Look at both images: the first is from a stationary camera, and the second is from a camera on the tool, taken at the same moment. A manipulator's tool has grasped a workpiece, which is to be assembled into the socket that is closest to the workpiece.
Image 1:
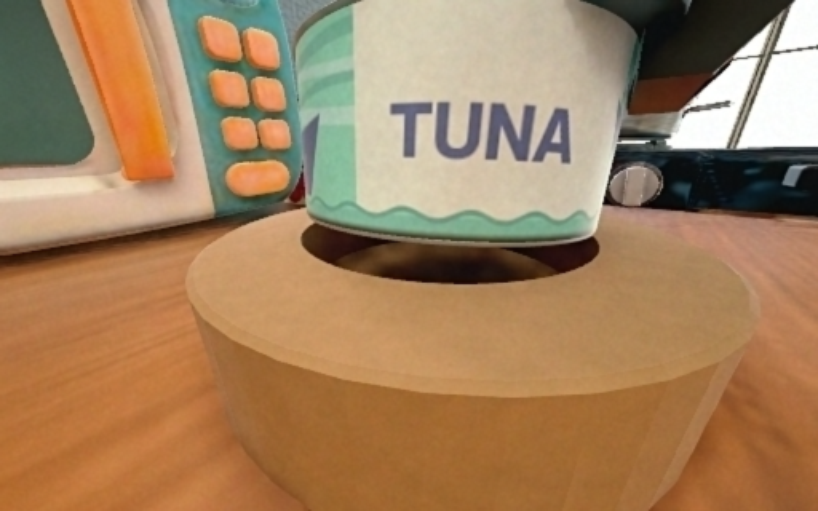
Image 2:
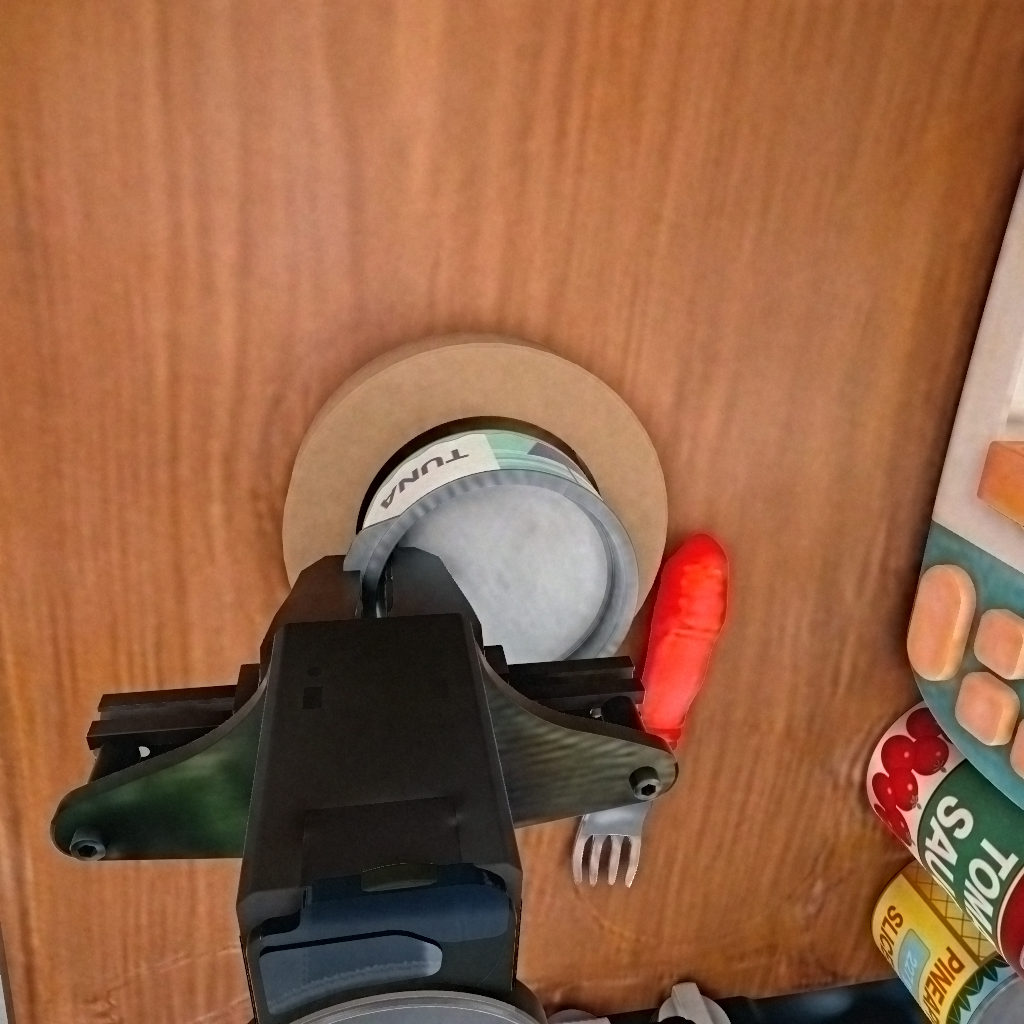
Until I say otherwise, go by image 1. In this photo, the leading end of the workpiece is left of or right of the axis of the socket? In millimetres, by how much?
0 mm

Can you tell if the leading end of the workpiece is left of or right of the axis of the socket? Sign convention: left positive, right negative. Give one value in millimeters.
0

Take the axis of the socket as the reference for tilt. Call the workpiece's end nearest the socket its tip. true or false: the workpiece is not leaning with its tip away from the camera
true

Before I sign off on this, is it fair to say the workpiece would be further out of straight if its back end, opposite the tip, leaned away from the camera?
Yes

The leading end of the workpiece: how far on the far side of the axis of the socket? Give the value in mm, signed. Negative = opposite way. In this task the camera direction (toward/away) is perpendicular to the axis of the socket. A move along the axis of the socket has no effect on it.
0

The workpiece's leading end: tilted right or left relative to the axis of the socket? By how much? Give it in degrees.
Left, 1 degree

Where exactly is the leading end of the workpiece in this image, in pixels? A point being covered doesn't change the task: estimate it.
[443, 216]

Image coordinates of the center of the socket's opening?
[441, 225]

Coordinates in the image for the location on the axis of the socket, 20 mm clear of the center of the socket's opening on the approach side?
[444, 142]

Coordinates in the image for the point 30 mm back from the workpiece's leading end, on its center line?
[451, 83]

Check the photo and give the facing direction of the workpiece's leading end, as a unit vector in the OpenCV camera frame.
[-0.02, 0.96, 0.29]

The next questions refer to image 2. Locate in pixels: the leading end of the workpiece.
[483, 542]

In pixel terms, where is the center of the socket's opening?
[483, 539]

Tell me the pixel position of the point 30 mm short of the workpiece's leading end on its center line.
[503, 597]

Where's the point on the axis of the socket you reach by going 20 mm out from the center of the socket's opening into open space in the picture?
[495, 569]

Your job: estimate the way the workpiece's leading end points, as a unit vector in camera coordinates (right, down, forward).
[-0.19, -0.40, 0.90]

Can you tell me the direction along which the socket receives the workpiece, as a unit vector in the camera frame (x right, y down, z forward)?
[-0.18, -0.34, 0.92]

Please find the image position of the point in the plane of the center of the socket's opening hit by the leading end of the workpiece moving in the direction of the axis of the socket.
[482, 539]

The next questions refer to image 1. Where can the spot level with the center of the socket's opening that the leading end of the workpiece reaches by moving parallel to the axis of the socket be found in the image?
[443, 225]
